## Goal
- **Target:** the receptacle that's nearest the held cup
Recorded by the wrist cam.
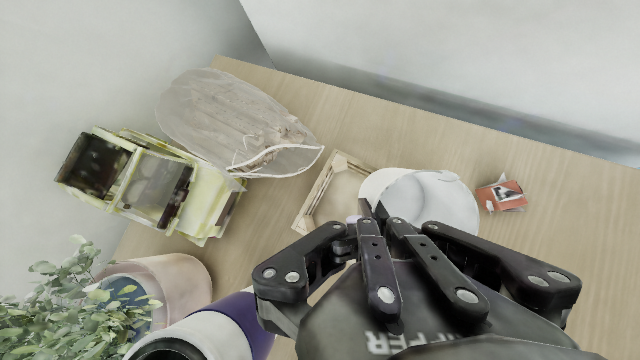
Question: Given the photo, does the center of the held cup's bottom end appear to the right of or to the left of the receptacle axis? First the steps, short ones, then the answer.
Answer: Leading end at x=388, y=197, receptacle at x=373, y=219
Gap along the axis ≈ 12.7 mm
Pushed straight in, it lands at x=386, y=198
Its miss has a component of 14.2 px to the right
Scale that way ≈ 0.91 px/mm
Offset = 14.2 / 0.91 = 15.6 mm
So: Right
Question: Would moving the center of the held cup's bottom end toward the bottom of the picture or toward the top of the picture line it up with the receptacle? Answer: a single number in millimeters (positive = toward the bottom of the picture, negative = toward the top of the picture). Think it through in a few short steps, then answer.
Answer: Leading end at x=388, y=197, receptacle at x=373, y=219
Gap along the axis ≈ 12.7 mm
Pushed straight in, it lands at x=386, y=198
Its miss has a component of 20.8 px toward the top of the picture
Scale that way ≈ 0.89 px/mm
Offset = 20.8 / 0.89 = 23.4 mm
So: 23.4
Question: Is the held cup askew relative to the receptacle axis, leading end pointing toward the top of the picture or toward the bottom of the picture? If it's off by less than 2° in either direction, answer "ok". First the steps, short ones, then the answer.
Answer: Leading end at x=388, y=197
50 mm back along its center line: x=406, y=210
If it were straight, that would be at x=398, y=191
The difference has a component of 18.4 px toward the bottom of the picture
At about 1.2 px/mm, that's 18.4 / 1.2 = 15.3 mm
Its back end leans asin(15.3 / 50) = 18° that way, so its leading end points toward the top of the picture
So: Up
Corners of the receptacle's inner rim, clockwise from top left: x=336, y=153, x=459, y=213, x=417, y=299, x=295, y=225
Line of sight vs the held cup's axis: 20°
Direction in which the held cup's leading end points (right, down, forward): [0.04, -0.13, 0.99]
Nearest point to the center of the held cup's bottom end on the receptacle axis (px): x=374, y=219
